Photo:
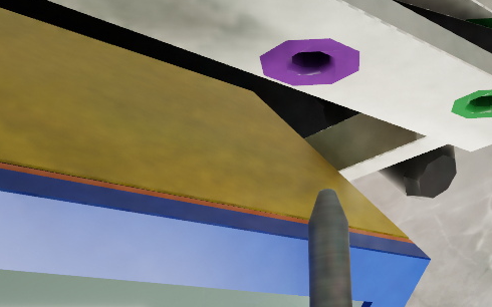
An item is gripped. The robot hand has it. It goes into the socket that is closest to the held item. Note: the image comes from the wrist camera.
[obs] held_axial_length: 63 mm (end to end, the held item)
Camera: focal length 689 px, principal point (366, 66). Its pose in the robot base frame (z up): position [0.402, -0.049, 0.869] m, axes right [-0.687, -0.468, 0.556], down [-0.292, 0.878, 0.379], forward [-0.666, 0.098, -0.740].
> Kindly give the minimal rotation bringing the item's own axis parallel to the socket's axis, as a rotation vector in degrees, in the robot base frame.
[3, 2, -2]
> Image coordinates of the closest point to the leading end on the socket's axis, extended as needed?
(316, 202)
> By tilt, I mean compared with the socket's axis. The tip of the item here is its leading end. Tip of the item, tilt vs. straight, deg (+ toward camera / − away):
4°
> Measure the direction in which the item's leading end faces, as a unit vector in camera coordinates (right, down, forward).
[-0.06, -0.91, 0.40]
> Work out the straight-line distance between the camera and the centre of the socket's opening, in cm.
12.0 cm
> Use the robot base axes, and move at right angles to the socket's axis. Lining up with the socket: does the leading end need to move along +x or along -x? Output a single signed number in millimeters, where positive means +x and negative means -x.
-2.8
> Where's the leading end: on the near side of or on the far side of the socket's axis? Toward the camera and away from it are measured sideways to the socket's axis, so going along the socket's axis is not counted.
Near side
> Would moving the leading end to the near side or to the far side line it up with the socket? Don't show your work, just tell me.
Far side
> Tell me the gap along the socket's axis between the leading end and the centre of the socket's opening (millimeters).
24.7 mm
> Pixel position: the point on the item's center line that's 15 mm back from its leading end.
(330, 294)
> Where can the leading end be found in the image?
(327, 190)
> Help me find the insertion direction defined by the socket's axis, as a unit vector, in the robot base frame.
[0.00, -0.70, -0.72]
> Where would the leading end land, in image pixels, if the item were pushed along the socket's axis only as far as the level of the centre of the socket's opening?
(320, 46)
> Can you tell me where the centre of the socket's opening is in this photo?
(310, 63)
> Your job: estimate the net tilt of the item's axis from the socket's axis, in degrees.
4°
